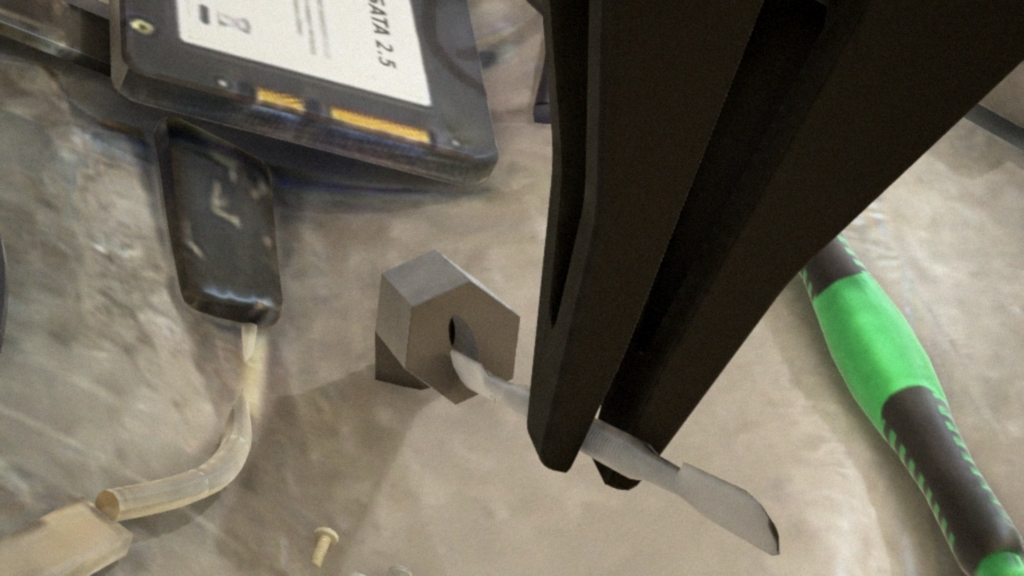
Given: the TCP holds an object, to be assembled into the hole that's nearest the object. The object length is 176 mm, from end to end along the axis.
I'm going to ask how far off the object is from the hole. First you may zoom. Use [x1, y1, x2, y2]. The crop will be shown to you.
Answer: [390, 290, 550, 450]
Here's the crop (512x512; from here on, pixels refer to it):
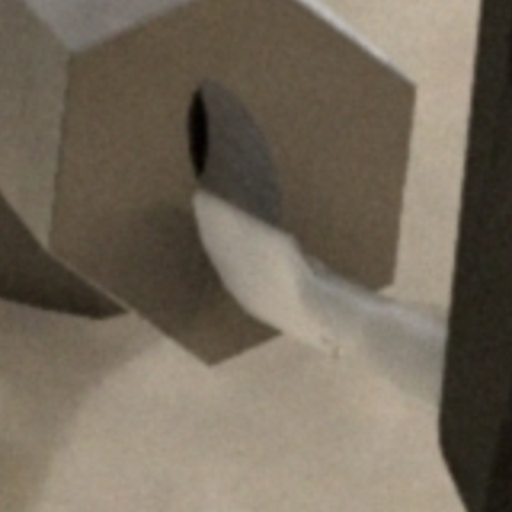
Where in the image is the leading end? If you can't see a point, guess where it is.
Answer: (209, 243)
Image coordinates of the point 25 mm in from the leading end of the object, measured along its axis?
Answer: (300, 289)
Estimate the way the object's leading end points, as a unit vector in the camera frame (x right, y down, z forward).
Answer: [-0.18, -0.05, 0.98]
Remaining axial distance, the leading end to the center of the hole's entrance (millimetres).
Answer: Unclear when looking along the axis: about 0 to 26 mm. A look from the side would help.
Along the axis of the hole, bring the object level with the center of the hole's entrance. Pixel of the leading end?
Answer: (209, 243)
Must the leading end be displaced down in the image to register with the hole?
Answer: No
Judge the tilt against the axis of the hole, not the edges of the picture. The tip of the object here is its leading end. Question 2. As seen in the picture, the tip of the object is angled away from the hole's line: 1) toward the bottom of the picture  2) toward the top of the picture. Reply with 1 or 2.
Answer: 1
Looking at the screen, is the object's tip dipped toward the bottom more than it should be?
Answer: Yes
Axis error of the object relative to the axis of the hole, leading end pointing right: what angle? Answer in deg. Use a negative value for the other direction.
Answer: -1
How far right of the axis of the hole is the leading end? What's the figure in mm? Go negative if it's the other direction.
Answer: -1
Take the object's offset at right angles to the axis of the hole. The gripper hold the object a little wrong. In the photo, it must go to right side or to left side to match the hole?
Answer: Right side
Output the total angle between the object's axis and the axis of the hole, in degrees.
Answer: 4
